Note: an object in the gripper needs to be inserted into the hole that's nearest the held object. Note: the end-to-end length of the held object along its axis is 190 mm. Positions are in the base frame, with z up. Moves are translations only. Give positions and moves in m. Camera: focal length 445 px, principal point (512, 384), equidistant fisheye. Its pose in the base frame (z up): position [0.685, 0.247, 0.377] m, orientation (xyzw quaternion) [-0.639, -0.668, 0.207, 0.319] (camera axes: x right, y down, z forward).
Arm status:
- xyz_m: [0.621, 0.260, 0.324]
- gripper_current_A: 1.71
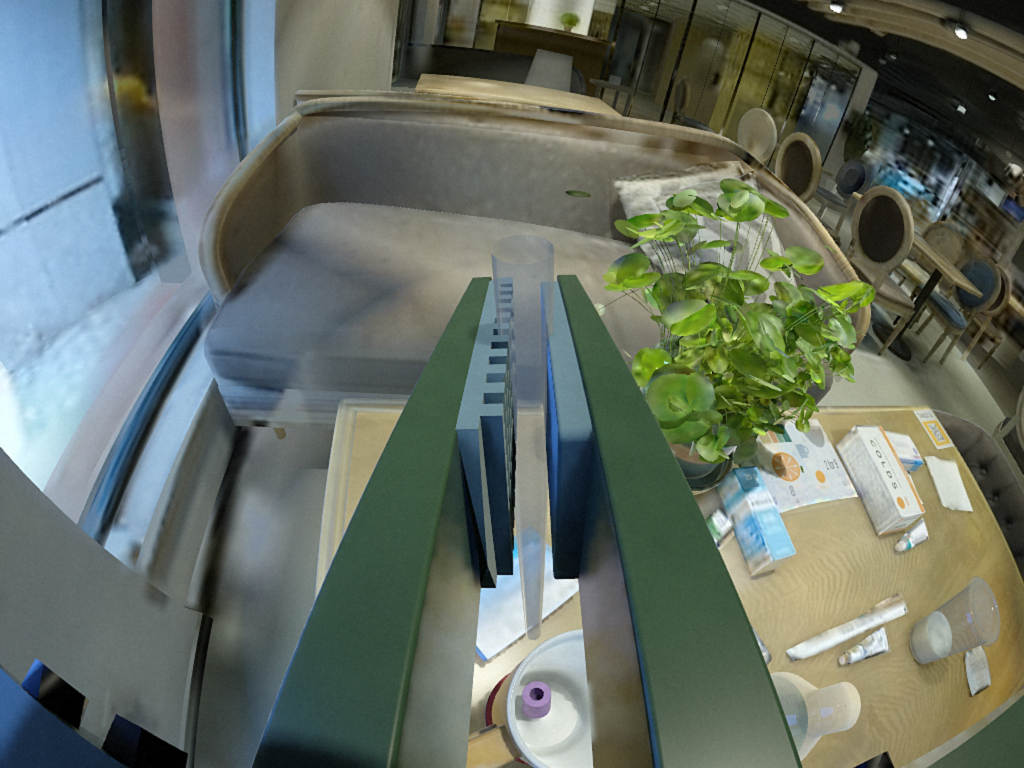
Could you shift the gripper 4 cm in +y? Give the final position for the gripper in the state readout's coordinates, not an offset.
[0.621, 0.300, 0.324]
